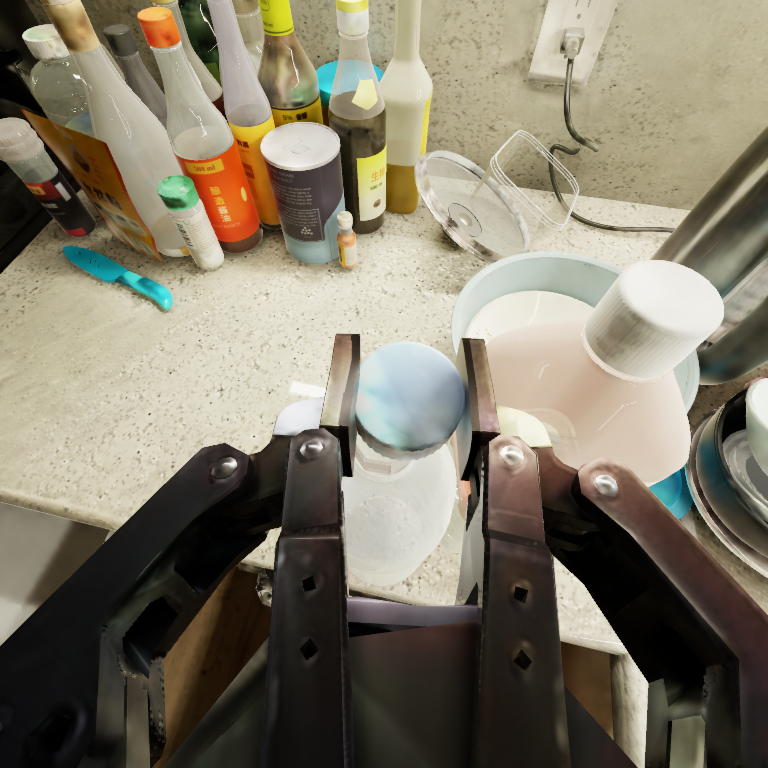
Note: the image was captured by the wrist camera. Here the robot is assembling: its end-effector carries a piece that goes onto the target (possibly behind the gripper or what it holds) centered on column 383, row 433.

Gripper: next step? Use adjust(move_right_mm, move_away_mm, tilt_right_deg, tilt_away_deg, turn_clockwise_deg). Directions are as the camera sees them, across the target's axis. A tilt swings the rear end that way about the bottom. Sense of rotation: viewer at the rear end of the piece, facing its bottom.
adjust(-6.7, 6.3, -1, 9, 0)
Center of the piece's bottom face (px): [404, 408]
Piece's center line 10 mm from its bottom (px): [406, 397]
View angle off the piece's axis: 17°
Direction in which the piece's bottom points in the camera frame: [-0.01, 0.35, 0.94]
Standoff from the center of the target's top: 36 mm
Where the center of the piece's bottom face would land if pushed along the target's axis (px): [399, 449]
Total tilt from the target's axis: 9°
